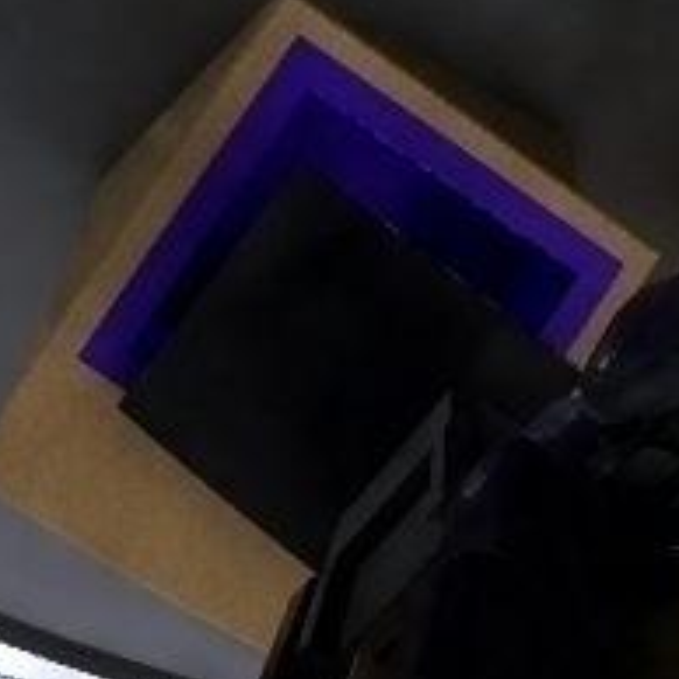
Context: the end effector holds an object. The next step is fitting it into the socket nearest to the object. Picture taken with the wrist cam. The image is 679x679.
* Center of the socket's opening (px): (357, 318)
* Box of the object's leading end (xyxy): [120, 159, 579, 598]
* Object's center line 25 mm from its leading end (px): (321, 435)
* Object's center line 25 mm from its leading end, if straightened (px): (356, 446)
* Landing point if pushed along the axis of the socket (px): (337, 372)

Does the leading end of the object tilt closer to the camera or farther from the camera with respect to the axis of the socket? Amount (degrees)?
8° farther

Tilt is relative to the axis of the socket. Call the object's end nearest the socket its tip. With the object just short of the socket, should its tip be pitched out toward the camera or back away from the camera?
Out toward the camera

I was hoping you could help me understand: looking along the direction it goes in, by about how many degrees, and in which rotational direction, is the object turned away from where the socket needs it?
2° clockwise

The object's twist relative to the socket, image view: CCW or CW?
CW

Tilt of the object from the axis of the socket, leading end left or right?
Right

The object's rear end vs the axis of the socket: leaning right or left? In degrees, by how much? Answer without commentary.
10° left

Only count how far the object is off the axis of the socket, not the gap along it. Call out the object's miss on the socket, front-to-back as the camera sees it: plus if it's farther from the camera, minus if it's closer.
+9 mm

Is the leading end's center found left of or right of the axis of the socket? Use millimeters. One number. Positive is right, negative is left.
-7
